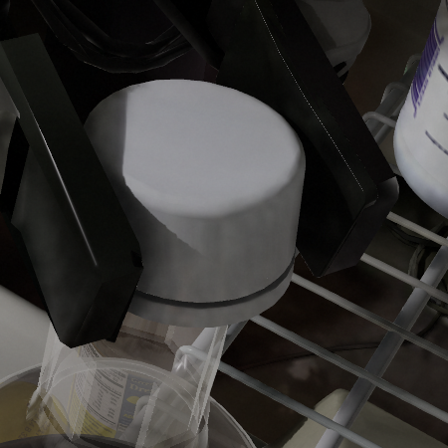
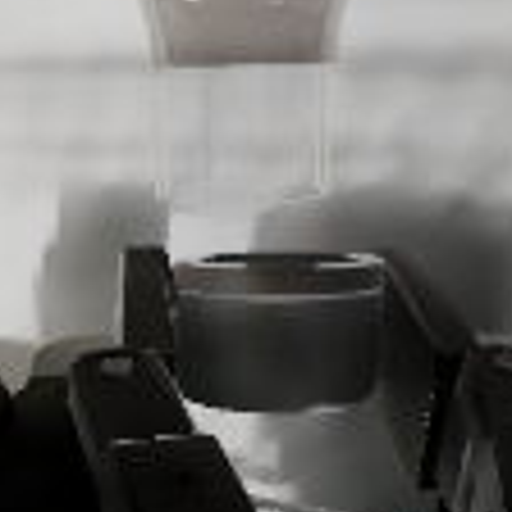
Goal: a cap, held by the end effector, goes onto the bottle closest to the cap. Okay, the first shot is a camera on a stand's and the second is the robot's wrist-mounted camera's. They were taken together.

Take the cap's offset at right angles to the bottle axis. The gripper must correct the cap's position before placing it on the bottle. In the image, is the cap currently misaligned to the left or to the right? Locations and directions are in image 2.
To the right
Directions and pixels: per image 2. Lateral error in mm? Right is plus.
5.2 mm
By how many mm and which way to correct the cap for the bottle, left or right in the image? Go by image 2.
5.2 mm left
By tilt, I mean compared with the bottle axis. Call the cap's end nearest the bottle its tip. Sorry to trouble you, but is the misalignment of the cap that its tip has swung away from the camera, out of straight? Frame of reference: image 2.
Yes
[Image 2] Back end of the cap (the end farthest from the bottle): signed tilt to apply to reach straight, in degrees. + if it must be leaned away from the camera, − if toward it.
7°
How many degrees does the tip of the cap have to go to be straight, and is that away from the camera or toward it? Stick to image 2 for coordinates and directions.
7°, toward the camera
